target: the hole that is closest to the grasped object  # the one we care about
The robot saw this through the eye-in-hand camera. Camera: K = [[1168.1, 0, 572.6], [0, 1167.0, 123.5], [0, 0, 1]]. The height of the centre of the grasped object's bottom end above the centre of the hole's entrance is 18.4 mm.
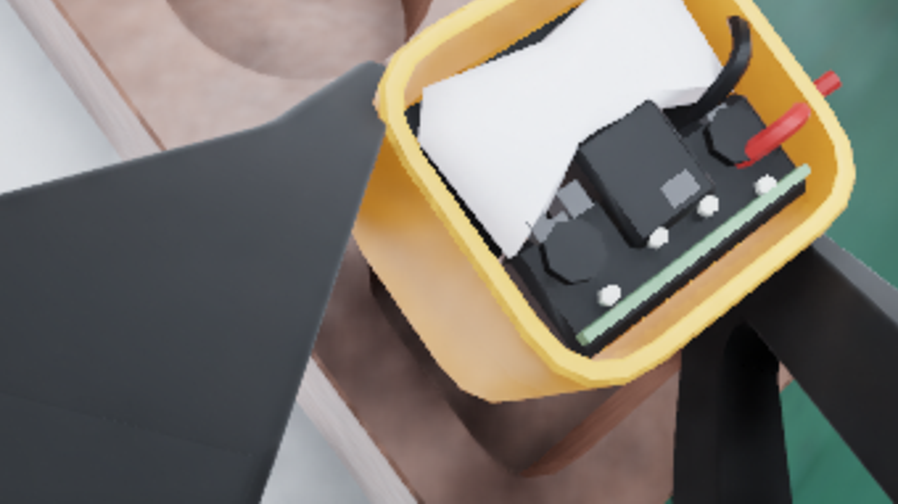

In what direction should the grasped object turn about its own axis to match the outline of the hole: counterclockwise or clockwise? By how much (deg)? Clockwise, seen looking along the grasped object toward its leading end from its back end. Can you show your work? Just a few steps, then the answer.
Across its leading end, its midline runs from [441, 113] to [599, 337]
Matched to the hole, that would run from [438, 115] to [602, 335]
So it's rolled about 2° clockwise
Answer: 2° counterclockwise

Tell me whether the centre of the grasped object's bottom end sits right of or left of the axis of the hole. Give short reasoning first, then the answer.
Leading end at [519, 224], hole at [553, 286]
Gap along the axis ≈ 18.4 mm
Pushed straight in, it lands at [475, 263]
Its miss has a component of 78.2 px left
Scale that way ≈ 7.97 px/mm
Offset = 78.2 / 7.97 = 9.8 mm
Answer: left

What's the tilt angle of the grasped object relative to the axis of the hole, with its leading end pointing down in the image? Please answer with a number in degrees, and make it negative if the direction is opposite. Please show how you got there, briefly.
Leading end at [519, 224]
30 mm back along its center line: [615, 145]
If it were straight, that would be at [623, 133]
The difference has a component of 12.7 px down in the image
At about 11.37 px/mm, that's 12.7 / 11.37 = 1.1 mm
Its back end leans asin(1.1 / 30) = 2° that way, so its leading end points up in the image
Answer: -2

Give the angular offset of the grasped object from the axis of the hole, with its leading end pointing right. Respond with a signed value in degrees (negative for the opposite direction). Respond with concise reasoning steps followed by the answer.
Leading end at [519, 224]
30 mm back along its center line: [615, 145]
If it were straight, that would be at [623, 133]
The difference has a component of 7.7 px left
At about 11.33 px/mm, that's 7.7 / 11.33 = 0.7 mm
Its back end leans asin(0.7 / 30) = 1° that way, so its leading end points right
Answer: 1

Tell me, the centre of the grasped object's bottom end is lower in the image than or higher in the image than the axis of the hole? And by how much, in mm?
2.1 mm higher

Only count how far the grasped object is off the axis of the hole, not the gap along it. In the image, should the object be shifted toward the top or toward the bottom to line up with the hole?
Toward the bottom

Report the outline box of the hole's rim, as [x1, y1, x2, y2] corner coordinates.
[372, 116, 719, 477]

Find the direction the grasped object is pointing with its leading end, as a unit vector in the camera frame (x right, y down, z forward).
[-0.31, 0.30, 0.91]

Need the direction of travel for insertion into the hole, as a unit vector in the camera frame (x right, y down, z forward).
[-0.33, 0.33, 0.89]

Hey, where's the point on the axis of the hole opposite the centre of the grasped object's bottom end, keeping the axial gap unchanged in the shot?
[606, 251]
